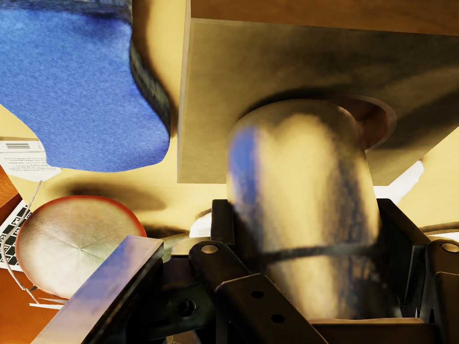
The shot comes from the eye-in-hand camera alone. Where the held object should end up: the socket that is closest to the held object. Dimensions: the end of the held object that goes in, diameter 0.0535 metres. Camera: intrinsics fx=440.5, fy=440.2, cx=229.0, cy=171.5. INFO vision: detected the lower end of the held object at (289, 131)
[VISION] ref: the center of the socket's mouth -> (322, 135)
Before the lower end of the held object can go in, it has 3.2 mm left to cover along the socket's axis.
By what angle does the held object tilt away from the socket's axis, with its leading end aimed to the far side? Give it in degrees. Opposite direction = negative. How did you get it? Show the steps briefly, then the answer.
If it were straight, the held object would be seen about 61° from end-on
It's seen about 60° from end-on
Its back end leans 61 - 60 = 1° to the near side, so its leading end points to the far side
Final answer: 1
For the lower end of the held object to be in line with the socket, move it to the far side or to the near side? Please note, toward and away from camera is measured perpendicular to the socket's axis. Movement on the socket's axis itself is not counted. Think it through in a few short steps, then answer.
Leading end at (289, 131), socket at (322, 135)
Gap along the axis ≈ 3.2 mm
Pushed straight in, it lands at (288, 124)
Its miss has a component of 15.9 px to the near side
Scale that way ≈ 1.16 px/mm
Offset = 15.9 / 1.16 = 13.7 mm
Final answer: Far side
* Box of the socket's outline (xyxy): [257, 98, 390, 163]
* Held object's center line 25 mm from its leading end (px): (297, 187)
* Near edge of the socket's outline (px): (319, 100)
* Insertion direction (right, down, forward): [-0.05, -0.91, 0.42]
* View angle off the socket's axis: 62°
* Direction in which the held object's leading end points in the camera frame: [-0.06, -0.90, 0.44]
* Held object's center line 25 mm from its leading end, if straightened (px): (296, 188)
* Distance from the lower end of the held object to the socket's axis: 18.8 mm
